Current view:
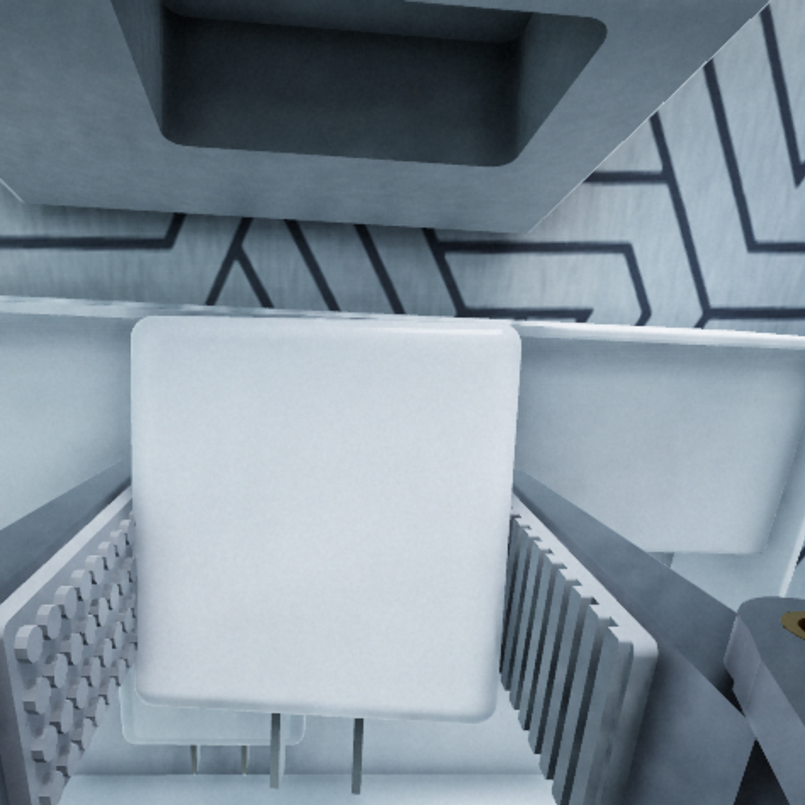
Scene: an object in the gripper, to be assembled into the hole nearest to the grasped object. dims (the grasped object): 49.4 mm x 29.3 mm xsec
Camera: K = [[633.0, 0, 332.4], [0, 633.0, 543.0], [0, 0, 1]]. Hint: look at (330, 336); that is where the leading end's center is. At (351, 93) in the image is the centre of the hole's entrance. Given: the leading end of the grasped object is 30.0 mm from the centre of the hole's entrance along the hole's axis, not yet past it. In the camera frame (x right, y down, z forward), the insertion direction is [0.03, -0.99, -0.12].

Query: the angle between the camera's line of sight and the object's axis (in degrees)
79°
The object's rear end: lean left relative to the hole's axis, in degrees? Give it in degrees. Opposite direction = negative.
0
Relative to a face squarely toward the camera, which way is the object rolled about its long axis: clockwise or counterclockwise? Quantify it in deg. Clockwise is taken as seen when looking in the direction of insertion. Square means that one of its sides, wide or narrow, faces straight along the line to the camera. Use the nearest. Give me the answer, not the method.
counterclockwise, 5°
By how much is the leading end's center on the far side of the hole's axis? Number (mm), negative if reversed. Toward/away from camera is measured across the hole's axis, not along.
4.4
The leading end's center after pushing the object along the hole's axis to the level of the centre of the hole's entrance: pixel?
(337, 111)
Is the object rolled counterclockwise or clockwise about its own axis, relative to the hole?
counterclockwise
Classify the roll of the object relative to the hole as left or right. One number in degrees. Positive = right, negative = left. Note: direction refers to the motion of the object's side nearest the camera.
-8
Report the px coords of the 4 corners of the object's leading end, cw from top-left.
(128, 310), (522, 316), (483, 355), (193, 349)
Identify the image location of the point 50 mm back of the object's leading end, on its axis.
(320, 671)
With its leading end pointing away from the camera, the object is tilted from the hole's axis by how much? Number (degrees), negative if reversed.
-1
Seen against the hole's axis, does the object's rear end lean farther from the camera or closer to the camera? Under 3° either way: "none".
none
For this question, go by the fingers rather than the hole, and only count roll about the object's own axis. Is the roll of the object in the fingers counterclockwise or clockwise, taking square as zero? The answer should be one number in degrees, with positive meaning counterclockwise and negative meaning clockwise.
5
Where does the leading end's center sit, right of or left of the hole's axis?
left
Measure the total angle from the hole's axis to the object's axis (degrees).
1°
